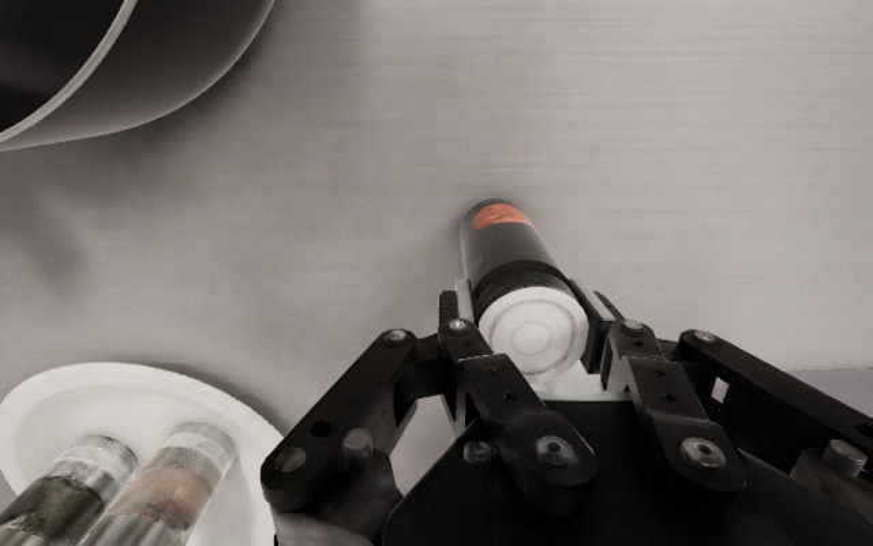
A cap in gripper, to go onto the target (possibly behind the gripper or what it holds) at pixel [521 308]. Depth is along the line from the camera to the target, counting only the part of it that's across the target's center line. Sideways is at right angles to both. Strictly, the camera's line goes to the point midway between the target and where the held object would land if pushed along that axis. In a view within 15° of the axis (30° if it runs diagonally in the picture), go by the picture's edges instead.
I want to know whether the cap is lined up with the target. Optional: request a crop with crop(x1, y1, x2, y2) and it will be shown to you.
crop(450, 200, 680, 430)
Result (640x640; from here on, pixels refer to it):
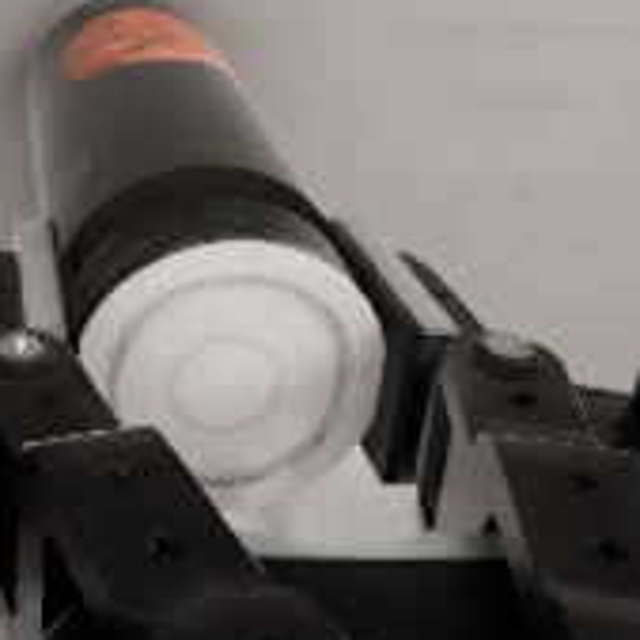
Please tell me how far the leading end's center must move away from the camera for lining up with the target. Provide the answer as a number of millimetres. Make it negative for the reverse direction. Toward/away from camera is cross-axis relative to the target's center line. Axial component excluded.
-3.6
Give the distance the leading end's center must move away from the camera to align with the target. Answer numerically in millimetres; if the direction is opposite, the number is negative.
-3.6
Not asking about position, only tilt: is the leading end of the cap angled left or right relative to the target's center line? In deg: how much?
Left, 1 deg
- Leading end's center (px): (205, 331)
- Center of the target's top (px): (197, 300)
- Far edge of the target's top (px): (237, 414)
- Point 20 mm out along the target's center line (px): (227, 384)
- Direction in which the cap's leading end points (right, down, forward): [0.00, -0.43, 0.91]
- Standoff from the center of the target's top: 2.5 mm
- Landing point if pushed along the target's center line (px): (202, 322)
